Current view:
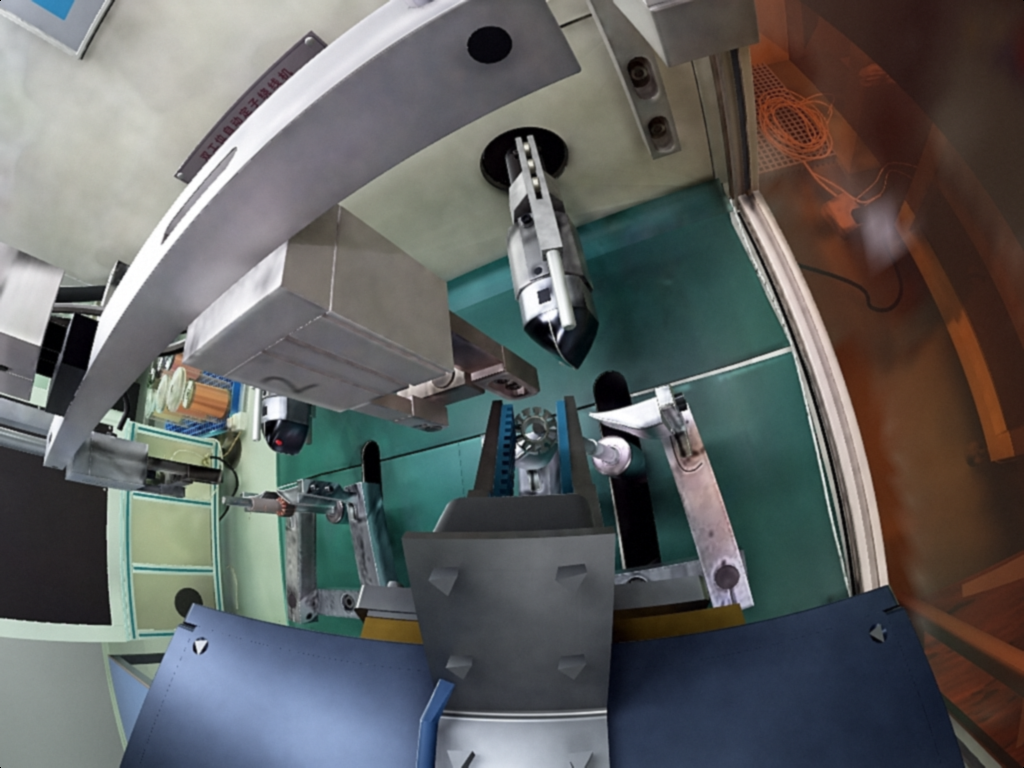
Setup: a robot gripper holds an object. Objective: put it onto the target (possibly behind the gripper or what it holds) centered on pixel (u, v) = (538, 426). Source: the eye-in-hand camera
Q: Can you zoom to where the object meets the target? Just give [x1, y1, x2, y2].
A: [490, 380, 590, 480]
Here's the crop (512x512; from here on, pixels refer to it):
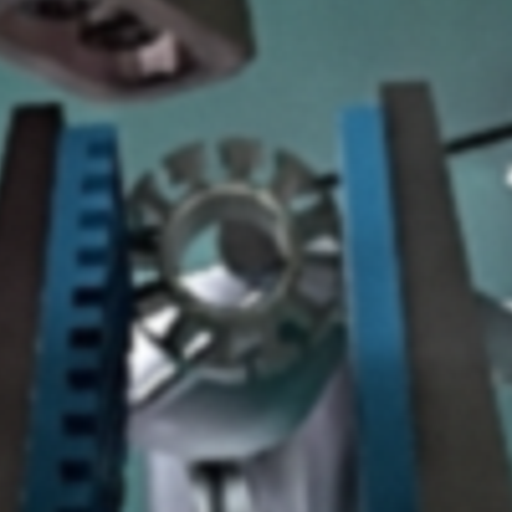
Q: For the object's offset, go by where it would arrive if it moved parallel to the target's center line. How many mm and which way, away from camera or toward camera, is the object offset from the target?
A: 2.2 mm toward the camera.
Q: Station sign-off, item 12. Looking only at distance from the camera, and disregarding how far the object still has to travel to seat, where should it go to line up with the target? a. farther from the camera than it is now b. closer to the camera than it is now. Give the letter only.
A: a
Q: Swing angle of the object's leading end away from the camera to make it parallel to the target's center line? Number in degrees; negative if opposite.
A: -21
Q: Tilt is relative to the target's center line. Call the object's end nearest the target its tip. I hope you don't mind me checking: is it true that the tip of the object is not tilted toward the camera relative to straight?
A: Yes
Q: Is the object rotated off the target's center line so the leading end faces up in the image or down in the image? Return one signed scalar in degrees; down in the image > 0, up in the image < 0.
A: 7
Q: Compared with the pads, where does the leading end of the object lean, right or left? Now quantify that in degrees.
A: Left, 1°
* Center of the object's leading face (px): (234, 272)
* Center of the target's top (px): (250, 236)
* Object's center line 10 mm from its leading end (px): (229, 253)
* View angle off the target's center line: 26°
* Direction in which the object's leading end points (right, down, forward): [0.08, 0.25, 0.96]
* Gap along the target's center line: 5.0 mm
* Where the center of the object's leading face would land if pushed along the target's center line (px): (259, 281)
